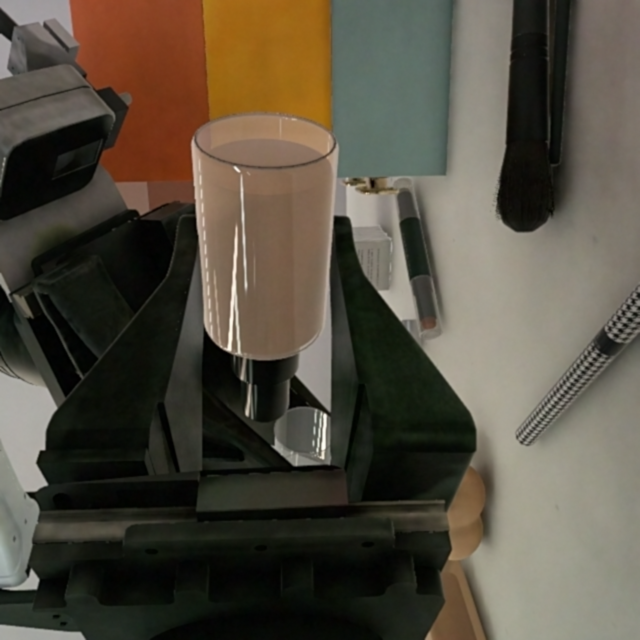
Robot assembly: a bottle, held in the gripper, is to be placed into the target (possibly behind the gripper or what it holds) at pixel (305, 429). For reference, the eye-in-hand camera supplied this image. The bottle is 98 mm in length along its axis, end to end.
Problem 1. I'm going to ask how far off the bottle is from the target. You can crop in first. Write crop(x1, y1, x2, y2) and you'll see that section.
crop(180, 250, 400, 470)
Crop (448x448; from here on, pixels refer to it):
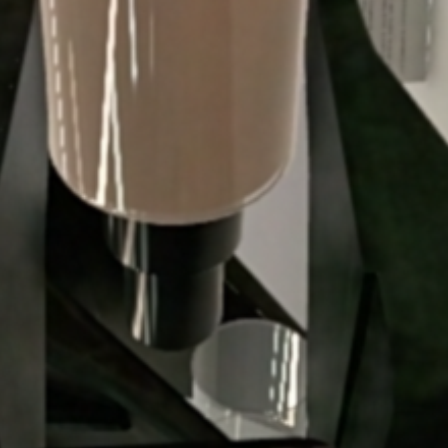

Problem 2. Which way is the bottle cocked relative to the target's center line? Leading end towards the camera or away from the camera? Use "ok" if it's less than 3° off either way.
ok

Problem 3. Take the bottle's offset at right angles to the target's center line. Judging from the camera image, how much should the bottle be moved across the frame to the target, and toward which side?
14.8 mm toward the right

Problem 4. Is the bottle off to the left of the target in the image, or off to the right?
It's off to the left.

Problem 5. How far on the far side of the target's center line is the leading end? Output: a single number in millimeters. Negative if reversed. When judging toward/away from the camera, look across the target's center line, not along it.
-1.7

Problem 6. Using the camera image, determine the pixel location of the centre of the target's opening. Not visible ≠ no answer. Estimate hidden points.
(255, 365)

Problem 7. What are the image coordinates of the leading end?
(173, 320)

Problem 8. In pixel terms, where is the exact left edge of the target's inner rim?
(194, 362)

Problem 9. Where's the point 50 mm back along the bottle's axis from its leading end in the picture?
(174, 81)

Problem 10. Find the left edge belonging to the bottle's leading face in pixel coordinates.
(125, 318)

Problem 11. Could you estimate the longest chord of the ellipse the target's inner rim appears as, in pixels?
120 px

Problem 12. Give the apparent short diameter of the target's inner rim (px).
91 px

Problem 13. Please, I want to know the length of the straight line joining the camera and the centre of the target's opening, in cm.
23.3 cm

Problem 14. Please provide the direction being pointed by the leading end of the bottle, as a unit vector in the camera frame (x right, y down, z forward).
[-0.06, 0.79, 0.61]

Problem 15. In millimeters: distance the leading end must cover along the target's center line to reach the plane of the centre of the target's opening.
12.5 mm

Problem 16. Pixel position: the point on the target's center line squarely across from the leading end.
(260, 318)

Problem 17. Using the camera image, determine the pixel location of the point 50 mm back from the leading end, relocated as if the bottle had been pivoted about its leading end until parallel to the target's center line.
(181, 87)

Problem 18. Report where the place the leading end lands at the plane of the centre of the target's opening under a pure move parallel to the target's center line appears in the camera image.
(171, 368)
